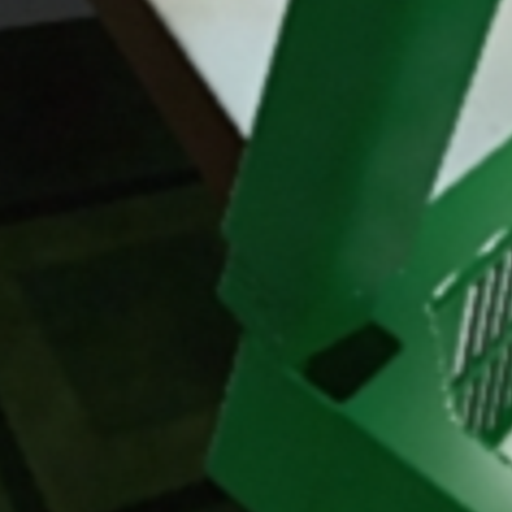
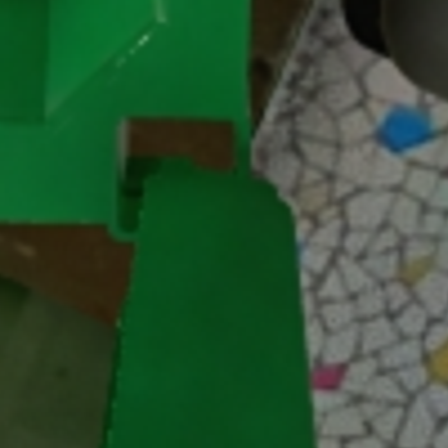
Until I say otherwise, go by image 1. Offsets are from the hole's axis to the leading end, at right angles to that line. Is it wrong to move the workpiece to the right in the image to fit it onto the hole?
No
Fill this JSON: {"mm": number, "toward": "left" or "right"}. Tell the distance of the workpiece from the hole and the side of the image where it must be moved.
{"mm": 6, "toward": "right"}
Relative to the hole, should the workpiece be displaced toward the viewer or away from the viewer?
Away from the viewer
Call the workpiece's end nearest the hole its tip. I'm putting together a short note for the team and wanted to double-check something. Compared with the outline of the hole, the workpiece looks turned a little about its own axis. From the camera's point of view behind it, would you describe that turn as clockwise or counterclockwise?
Clockwise
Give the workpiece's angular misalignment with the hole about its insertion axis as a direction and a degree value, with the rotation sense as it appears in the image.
clockwise 10 deg
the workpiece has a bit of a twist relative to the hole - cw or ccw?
cw
